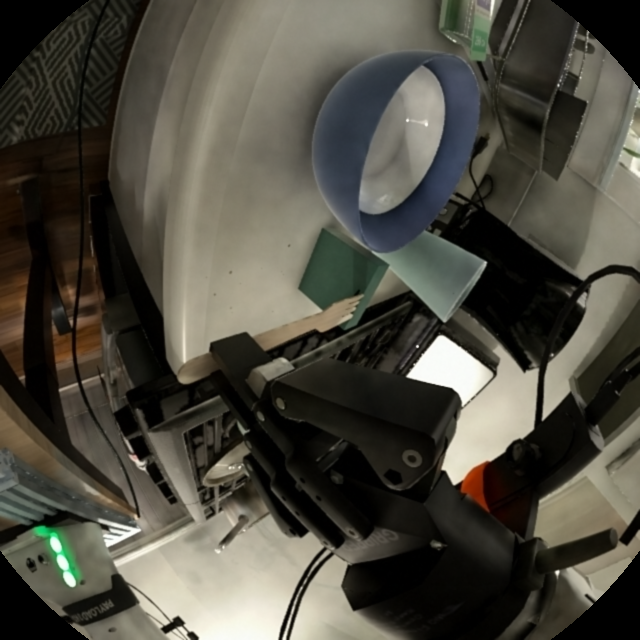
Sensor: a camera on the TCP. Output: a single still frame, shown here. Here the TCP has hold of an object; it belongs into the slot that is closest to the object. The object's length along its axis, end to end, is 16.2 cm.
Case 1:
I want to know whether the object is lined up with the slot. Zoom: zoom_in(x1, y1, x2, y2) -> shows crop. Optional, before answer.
zoom_in(270, 270, 390, 390)
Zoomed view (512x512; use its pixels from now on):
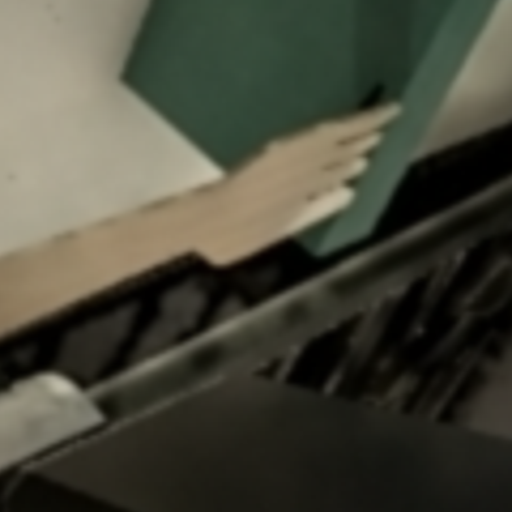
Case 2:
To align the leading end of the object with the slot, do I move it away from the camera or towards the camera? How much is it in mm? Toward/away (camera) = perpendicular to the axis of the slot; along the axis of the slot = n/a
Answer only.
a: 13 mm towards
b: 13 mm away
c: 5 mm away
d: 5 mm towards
c
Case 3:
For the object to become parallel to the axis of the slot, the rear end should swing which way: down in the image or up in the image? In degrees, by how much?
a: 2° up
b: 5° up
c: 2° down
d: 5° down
a
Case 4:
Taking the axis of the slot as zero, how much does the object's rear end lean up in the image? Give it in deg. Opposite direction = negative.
-2
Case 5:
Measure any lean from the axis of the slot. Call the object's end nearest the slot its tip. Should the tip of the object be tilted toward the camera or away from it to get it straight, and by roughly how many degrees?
Toward the camera, 2°
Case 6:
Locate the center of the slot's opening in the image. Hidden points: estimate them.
(350, 136)
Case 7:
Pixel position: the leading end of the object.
(371, 151)
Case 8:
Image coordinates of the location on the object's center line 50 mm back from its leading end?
(222, 210)
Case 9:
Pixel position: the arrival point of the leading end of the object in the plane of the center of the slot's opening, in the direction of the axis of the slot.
(376, 149)
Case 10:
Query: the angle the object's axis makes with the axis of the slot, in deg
3°
